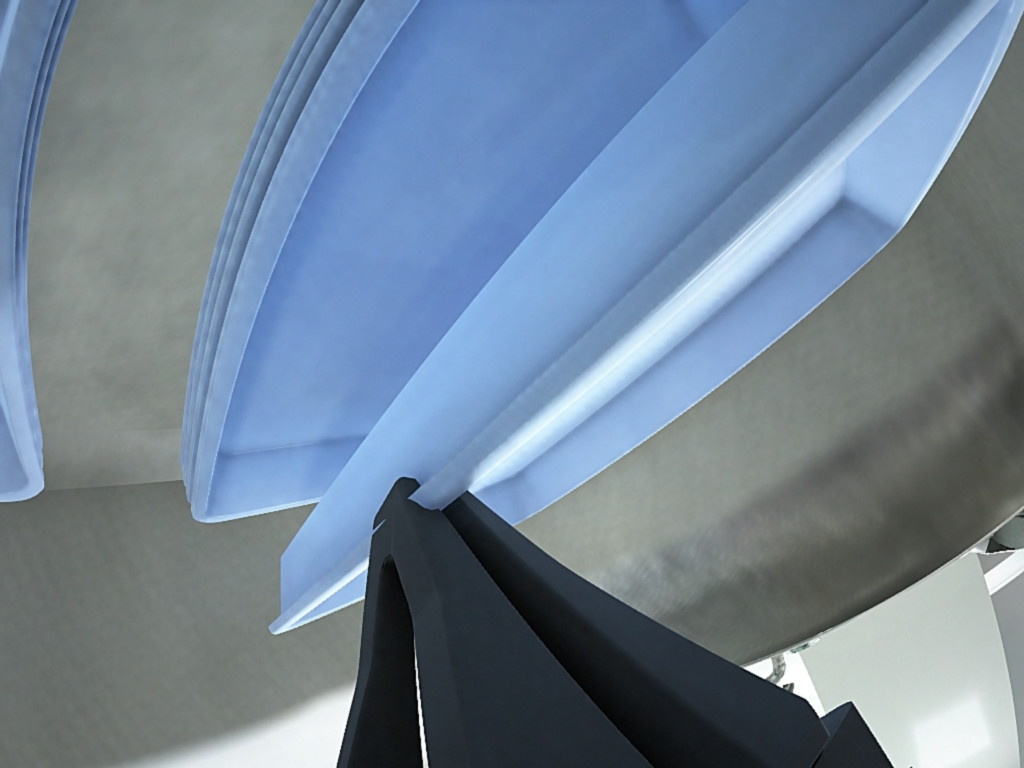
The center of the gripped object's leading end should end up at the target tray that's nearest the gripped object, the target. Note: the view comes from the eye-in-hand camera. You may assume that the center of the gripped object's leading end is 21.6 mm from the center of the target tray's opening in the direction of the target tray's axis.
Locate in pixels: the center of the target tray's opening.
[503, 342]
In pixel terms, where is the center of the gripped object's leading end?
[576, 369]
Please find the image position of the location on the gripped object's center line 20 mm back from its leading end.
[606, 414]
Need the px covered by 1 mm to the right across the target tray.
2.7
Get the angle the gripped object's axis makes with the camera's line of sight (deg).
75
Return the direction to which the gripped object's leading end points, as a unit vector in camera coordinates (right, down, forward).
[-0.50, -0.81, 0.30]
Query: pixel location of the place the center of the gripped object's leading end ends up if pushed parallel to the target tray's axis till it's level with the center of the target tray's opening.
[548, 324]
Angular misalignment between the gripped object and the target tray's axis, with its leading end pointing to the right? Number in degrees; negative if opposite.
-3
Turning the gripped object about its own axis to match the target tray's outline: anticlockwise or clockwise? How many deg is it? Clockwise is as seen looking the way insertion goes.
0 degrees
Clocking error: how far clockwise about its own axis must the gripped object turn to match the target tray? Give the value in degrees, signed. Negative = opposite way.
0
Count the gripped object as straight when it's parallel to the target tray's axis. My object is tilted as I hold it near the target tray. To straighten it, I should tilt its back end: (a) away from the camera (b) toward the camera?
b
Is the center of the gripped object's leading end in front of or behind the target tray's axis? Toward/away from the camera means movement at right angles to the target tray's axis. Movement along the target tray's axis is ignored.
behind
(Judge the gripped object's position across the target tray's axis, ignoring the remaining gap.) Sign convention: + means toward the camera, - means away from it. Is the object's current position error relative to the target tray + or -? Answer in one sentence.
The error is -.
